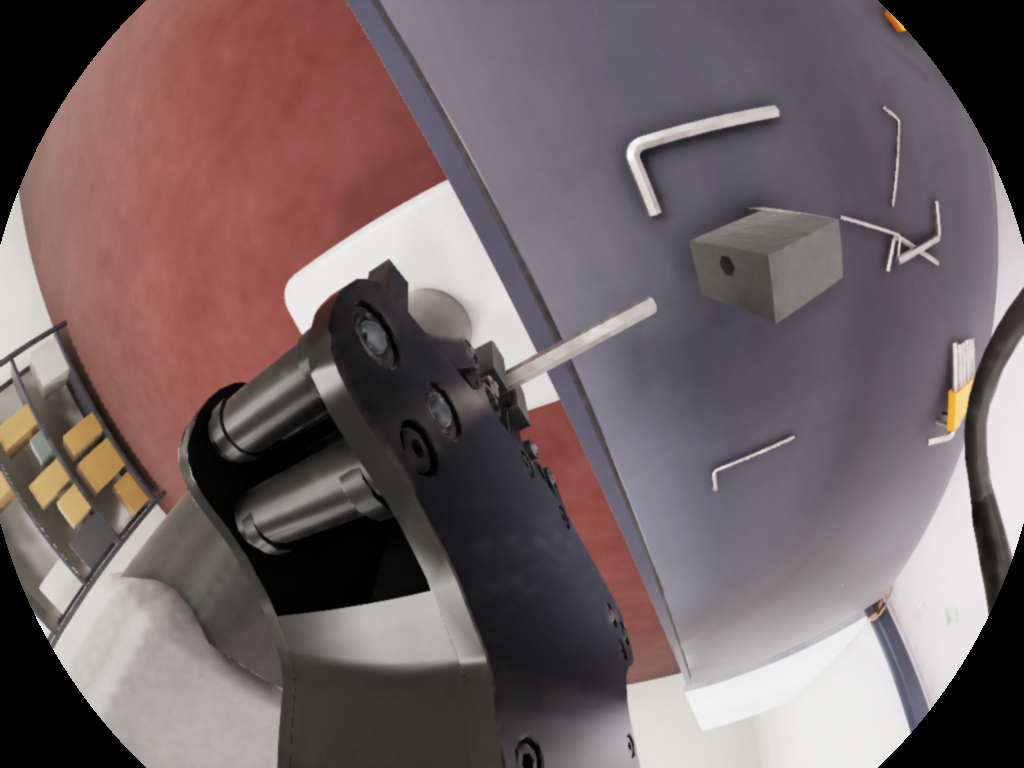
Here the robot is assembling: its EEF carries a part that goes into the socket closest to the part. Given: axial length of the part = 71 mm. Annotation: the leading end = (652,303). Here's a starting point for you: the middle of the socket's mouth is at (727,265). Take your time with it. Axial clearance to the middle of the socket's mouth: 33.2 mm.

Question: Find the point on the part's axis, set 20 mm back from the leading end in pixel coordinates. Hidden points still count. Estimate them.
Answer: (590,336)

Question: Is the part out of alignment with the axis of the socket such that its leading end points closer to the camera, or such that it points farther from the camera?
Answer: Closer

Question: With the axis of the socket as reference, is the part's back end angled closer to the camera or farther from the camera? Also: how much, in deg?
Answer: 5.3° farther

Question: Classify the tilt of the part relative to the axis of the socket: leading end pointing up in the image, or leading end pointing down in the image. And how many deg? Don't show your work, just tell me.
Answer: 1.3° up

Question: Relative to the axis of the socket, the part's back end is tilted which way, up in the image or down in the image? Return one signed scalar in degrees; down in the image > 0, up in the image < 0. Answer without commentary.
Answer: 1.3

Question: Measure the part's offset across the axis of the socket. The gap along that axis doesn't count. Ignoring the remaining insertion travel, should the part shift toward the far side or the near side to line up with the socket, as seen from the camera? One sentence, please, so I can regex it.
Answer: It should shift toward the far side.

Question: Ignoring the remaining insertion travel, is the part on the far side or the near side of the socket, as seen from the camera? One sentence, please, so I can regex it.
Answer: It is on the near side.

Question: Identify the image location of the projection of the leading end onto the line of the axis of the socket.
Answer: (647,306)
